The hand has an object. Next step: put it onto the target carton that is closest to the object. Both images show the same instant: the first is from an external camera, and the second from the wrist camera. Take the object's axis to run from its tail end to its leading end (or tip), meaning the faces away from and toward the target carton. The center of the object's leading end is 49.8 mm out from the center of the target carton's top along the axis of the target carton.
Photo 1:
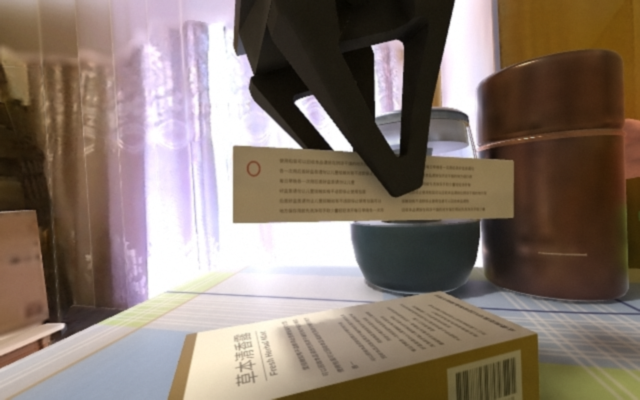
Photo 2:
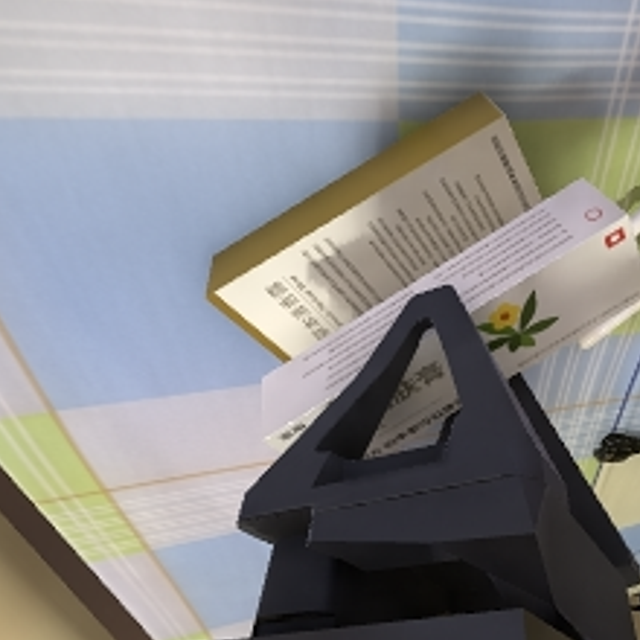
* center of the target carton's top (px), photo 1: [352, 333]
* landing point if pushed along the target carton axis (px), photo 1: [379, 324]
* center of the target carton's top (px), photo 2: [388, 260]
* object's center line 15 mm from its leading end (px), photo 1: [374, 185]
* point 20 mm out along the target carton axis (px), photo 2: [396, 287]
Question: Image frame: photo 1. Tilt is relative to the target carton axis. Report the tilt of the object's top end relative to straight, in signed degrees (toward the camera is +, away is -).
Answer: -2°
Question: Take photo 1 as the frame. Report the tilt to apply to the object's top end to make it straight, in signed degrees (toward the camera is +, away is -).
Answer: +2°
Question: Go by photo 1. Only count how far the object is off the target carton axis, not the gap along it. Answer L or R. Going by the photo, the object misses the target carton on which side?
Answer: R
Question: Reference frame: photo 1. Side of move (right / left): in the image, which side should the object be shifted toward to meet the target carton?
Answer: Left
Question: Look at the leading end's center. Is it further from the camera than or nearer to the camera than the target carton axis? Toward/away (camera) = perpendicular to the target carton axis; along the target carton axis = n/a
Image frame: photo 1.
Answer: further
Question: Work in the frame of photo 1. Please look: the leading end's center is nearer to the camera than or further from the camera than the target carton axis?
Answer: further
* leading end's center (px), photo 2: [442, 312]
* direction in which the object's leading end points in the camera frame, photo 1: [0.00, 1.00, 0.00]
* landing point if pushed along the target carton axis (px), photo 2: [414, 238]
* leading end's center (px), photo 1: [374, 217]
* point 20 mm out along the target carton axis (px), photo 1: [350, 288]
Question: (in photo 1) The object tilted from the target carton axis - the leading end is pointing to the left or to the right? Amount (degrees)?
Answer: left, 3°
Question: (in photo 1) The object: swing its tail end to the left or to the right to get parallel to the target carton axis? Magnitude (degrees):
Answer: left, 3°
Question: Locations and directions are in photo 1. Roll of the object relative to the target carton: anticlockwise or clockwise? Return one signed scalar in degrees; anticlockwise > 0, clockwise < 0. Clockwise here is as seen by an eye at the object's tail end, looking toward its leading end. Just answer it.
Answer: 0
